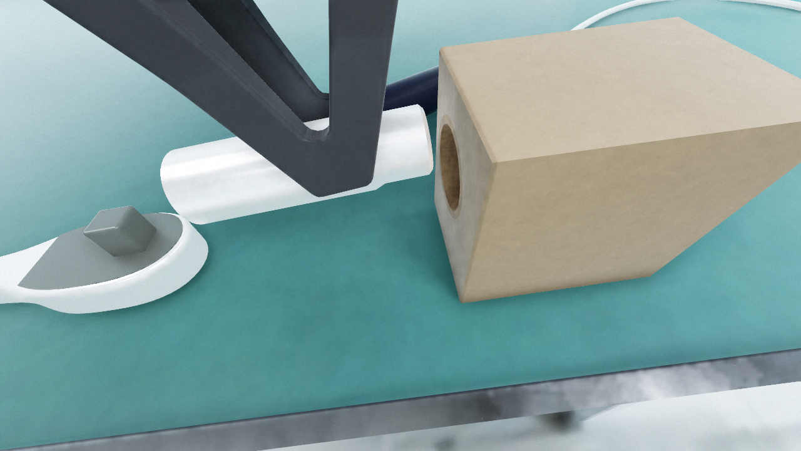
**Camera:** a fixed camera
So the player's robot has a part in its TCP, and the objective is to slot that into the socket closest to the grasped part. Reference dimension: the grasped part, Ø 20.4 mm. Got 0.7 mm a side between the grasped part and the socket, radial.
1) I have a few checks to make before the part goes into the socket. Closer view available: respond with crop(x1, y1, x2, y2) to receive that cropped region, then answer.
crop(160, 0, 540, 380)
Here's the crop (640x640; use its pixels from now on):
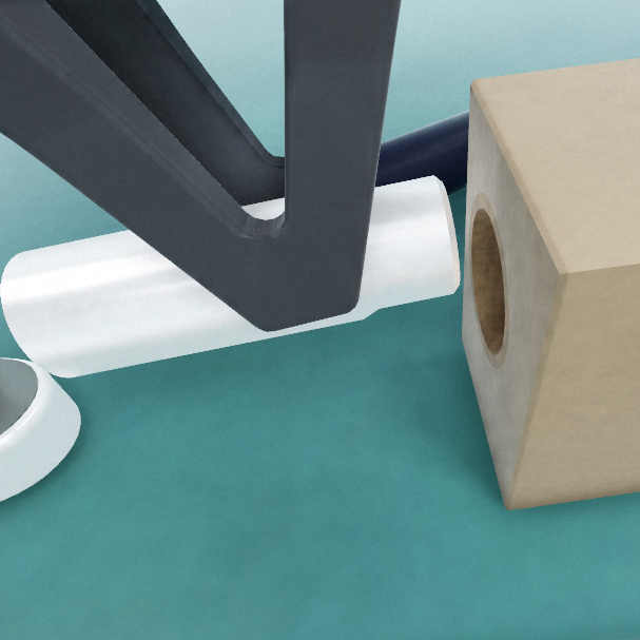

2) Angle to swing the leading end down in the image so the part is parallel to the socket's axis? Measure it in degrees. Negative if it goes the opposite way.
4

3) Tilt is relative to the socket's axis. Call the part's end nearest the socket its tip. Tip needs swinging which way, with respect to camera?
Away from the camera.

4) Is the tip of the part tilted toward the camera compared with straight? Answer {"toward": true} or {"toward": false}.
{"toward": true}

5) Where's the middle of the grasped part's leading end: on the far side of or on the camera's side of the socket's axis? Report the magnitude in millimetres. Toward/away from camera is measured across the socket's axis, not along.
far side, 5 mm

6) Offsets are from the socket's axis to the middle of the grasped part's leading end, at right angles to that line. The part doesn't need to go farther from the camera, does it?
No, it doesn't.

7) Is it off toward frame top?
Yes

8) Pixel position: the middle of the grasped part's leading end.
(449, 235)

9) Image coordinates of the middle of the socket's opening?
(486, 283)

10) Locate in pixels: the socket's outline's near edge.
(503, 286)

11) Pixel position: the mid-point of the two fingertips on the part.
(312, 279)

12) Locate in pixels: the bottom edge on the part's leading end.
(459, 292)

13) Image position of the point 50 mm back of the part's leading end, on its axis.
(140, 298)

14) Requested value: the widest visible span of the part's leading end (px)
120 px

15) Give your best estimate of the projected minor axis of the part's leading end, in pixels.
13 px

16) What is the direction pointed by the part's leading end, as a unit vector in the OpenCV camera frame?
[0.98, -0.19, -0.03]

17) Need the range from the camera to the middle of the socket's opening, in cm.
7.6 cm

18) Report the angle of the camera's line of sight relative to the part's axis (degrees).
84°

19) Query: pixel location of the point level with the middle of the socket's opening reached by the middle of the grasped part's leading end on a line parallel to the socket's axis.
(475, 231)
